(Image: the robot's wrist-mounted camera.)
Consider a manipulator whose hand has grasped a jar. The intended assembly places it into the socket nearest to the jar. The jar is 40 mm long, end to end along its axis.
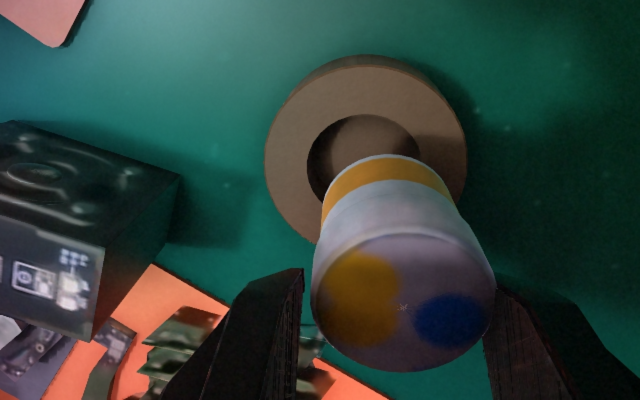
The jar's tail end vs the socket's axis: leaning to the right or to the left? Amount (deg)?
right, 0.9°

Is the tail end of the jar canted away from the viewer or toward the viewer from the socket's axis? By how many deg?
away, 2.0°

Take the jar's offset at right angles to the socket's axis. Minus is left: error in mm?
5 mm

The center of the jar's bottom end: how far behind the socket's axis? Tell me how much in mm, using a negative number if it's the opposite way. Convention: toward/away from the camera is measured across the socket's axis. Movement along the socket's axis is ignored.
+3

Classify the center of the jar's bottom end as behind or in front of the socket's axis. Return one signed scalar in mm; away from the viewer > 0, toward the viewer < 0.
+3

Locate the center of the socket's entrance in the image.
[363, 169]

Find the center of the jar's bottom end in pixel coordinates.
[385, 210]

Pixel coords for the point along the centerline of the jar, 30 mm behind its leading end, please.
[394, 278]

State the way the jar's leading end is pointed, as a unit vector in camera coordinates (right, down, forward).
[0.06, -0.43, 0.90]

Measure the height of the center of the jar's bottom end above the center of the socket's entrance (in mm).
22 mm

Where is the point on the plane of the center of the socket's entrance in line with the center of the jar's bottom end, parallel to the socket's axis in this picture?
[383, 178]
